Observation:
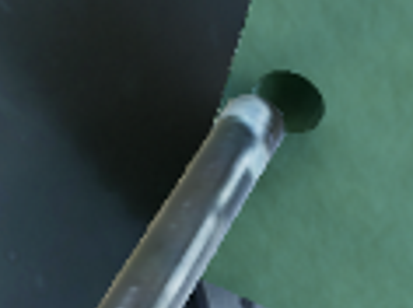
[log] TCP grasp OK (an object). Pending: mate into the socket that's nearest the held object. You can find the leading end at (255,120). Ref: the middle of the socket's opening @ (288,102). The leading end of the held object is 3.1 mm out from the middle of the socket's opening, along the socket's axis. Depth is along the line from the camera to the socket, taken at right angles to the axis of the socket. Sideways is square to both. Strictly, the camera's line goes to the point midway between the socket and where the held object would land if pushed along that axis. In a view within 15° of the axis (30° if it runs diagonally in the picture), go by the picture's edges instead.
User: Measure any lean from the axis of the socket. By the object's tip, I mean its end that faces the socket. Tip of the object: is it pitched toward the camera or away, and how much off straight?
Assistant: Away, 3°

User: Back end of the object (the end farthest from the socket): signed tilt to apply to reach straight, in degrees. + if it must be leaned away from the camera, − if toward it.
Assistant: 3°

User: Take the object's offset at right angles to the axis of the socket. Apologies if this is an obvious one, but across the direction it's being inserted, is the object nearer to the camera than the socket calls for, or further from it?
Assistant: further

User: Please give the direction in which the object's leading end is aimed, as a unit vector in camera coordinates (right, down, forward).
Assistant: [0.34, -0.60, 0.73]

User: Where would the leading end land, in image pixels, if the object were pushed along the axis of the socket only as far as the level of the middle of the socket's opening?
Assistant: (261,109)

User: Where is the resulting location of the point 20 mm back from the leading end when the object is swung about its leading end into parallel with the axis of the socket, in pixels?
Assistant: (214,192)

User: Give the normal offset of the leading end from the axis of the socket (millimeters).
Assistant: 5.6
